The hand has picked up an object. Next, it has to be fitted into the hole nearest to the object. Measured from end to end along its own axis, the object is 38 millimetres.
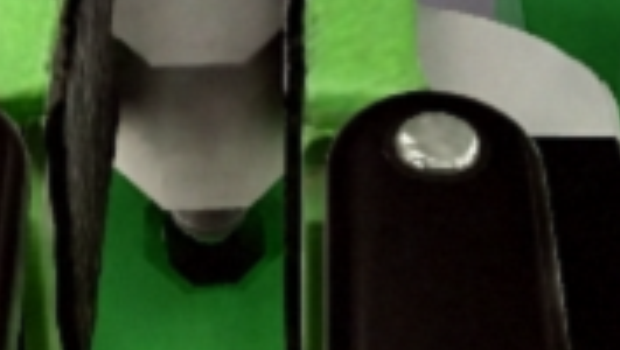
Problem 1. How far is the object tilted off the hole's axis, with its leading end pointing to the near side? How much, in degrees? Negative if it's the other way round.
-1
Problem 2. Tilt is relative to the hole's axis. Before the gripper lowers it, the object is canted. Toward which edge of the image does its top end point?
Right
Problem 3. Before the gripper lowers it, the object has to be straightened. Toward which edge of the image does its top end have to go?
Left
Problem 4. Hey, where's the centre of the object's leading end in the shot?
(210, 225)
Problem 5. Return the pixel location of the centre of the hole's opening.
(212, 229)
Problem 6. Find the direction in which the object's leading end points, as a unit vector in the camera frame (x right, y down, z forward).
[0.04, 0.67, 0.74]
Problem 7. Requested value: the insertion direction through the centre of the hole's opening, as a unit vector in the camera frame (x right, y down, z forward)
[0.08, 0.68, 0.73]
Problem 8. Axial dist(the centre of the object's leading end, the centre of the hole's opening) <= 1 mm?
yes
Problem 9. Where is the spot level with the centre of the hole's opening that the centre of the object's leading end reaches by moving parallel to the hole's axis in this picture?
(211, 229)
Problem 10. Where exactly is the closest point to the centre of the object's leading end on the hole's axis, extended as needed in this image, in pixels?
(212, 225)
